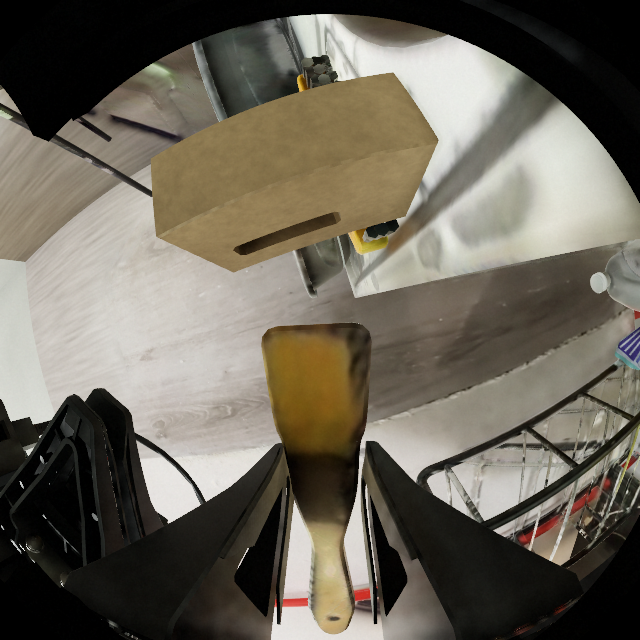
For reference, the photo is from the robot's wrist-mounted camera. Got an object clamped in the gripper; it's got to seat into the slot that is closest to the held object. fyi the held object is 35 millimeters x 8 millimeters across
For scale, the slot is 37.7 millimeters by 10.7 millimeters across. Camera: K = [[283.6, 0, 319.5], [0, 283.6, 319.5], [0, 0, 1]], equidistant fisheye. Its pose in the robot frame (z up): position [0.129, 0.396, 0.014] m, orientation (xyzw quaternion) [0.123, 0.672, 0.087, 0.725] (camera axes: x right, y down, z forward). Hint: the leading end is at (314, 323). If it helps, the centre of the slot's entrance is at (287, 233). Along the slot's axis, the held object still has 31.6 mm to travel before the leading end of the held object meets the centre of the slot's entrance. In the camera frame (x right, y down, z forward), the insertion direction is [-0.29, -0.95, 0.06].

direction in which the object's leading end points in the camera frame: [-0.06, -1.00, -0.01]
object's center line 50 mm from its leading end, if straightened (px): (357, 464)
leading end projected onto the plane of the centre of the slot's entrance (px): (287, 233)
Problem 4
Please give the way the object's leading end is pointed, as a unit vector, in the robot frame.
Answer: [-0.05, -0.97, -0.23]
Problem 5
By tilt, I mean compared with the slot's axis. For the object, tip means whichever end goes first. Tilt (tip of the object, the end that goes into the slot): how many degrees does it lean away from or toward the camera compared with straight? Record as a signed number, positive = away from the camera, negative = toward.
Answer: -4°
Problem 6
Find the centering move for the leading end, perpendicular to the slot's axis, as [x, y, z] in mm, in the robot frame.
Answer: [0.1, 0.0, 0.0]
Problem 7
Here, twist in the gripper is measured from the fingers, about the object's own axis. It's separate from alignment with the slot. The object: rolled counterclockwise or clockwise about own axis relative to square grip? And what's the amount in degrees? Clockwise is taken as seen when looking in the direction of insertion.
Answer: counterclockwise, 5°
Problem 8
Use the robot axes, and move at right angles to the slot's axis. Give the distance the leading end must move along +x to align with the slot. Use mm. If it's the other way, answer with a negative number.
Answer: 0
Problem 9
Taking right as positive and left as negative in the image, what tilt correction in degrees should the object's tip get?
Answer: -13°
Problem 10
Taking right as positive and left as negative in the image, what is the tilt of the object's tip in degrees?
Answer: 13°
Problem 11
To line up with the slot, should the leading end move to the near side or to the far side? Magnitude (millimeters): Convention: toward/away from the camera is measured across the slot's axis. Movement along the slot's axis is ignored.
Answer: 0 mm
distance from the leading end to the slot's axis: 0 mm
